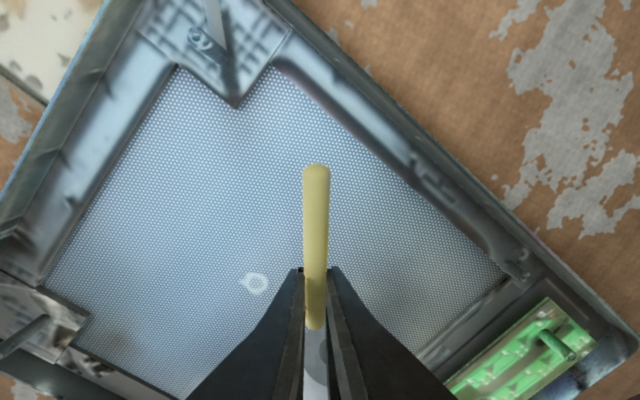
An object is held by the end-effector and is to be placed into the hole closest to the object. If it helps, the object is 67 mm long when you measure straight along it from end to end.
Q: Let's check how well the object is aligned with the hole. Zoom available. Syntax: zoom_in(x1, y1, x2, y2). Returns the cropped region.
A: zoom_in(220, 250, 370, 400)
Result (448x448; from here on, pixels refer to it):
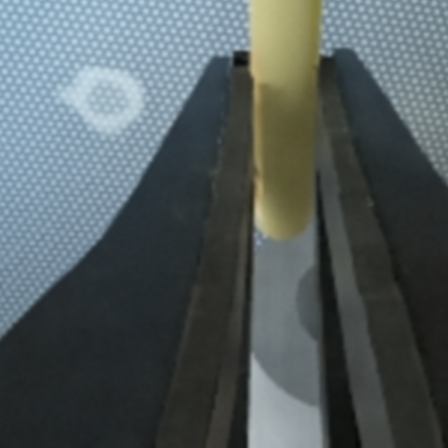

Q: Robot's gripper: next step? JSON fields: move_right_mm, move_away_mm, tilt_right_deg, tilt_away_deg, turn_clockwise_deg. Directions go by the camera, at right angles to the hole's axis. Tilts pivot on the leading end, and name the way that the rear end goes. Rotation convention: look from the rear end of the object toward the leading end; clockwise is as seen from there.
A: {"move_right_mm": 8.3, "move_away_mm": 1.3, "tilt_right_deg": 0, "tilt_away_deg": -1, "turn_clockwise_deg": 0}
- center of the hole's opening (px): (338,301)
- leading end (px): (282,221)
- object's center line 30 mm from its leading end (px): (284,53)
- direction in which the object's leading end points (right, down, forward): [-0.02, 0.88, 0.48]
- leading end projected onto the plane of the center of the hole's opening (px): (281,305)
